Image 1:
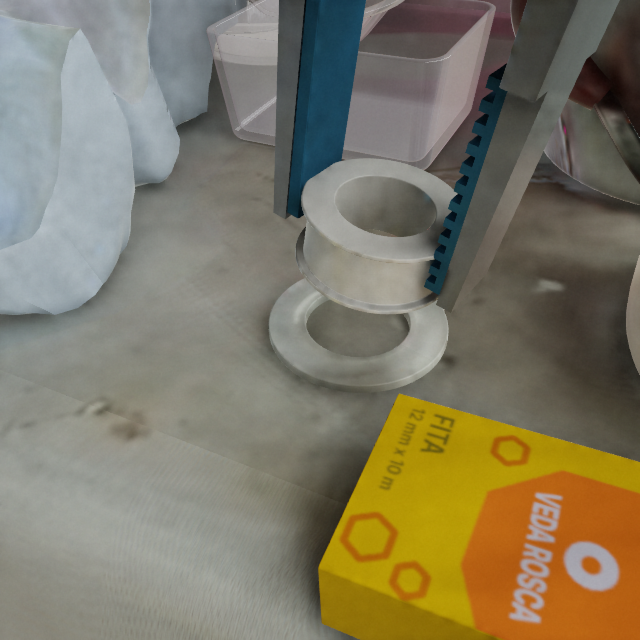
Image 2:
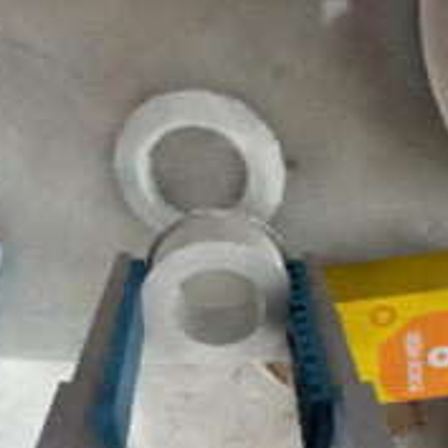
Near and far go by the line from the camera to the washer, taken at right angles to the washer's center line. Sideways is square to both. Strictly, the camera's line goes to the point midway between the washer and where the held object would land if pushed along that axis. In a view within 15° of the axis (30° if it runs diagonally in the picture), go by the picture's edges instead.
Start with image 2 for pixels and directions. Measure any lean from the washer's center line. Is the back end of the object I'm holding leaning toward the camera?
Yes.
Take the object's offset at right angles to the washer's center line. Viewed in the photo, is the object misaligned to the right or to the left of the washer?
Right
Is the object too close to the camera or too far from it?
Too far
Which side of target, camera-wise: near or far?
Far.
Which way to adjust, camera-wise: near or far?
Near.
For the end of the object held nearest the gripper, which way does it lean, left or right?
right
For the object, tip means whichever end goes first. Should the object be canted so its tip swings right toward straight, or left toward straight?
Right
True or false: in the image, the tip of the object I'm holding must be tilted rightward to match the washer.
True
